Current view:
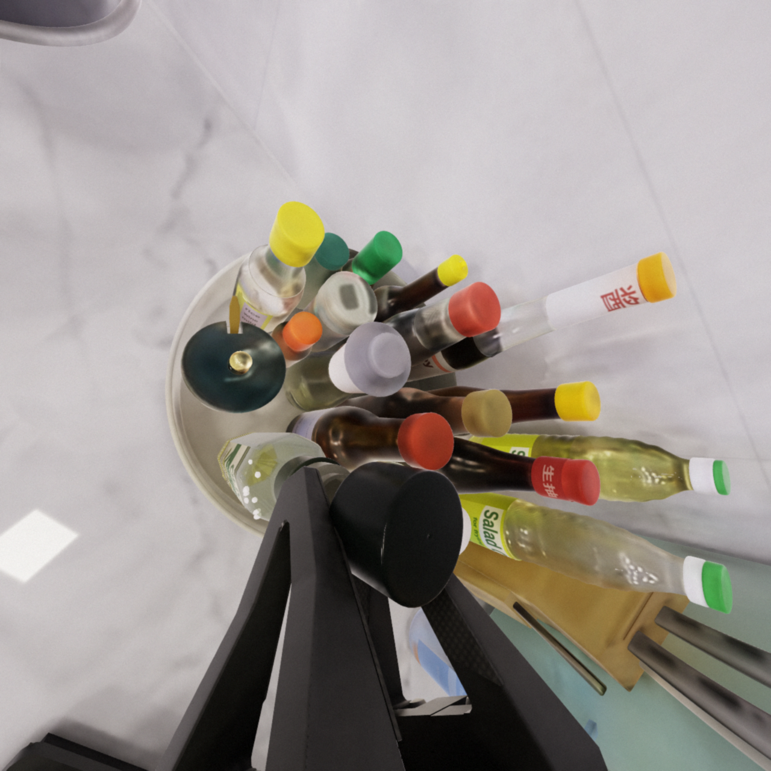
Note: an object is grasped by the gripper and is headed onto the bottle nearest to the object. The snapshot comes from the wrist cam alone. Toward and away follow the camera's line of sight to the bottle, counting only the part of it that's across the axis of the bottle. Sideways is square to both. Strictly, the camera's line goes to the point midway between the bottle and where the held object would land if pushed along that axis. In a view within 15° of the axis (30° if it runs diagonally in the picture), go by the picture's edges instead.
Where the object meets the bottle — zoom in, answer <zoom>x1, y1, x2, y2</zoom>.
<zoom>250, 420, 430, 600</zoom>
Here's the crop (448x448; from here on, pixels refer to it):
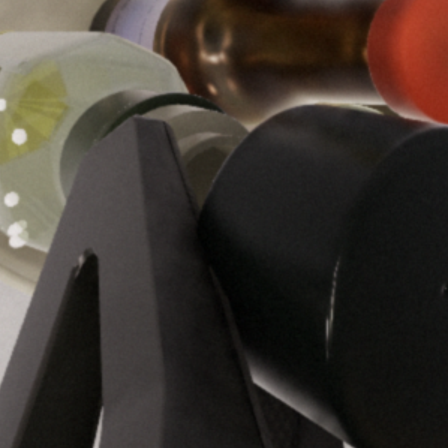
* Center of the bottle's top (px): (221, 201)
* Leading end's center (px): (301, 234)
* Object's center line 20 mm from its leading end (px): (430, 283)
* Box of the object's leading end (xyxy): [189, 103, 389, 378]
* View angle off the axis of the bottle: 27°
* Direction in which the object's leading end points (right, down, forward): [-0.67, 0.08, 0.73]
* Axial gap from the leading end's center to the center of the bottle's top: 26.2 mm
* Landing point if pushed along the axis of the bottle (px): (213, 193)

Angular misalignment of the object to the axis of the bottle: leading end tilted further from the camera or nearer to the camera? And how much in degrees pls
Nearer, 10°

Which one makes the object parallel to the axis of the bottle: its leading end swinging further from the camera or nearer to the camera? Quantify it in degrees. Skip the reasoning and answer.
Further, 10°

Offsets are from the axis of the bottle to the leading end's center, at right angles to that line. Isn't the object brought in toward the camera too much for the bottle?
Yes

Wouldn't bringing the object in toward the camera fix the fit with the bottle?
No

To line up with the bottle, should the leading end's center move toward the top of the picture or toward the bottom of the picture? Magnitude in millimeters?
Down, 0.6 mm
